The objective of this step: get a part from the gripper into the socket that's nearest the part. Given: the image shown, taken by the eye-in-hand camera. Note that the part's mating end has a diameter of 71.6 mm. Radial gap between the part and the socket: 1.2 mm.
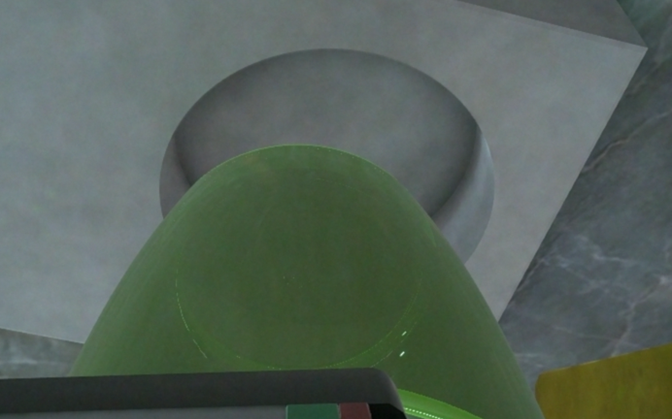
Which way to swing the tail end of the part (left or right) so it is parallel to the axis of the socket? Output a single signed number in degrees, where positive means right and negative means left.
0
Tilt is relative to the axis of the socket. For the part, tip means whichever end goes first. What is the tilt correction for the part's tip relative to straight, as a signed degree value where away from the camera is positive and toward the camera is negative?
-7°
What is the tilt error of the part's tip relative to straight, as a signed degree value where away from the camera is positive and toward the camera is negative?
+7°
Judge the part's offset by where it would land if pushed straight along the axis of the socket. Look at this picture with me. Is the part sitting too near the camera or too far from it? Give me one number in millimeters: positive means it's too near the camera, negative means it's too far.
-12 mm
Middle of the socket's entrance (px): x=325, y=203
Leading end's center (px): x=297, y=267
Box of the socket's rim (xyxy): [160, 48, 493, 325]
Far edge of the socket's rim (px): x=324, y=325
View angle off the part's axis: 32 degrees
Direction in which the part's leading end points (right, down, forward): [0.02, -0.54, 0.84]
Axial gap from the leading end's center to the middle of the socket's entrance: 8 mm
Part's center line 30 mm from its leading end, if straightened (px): x=295, y=363
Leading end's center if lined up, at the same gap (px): x=326, y=225
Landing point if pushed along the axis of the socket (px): x=297, y=244
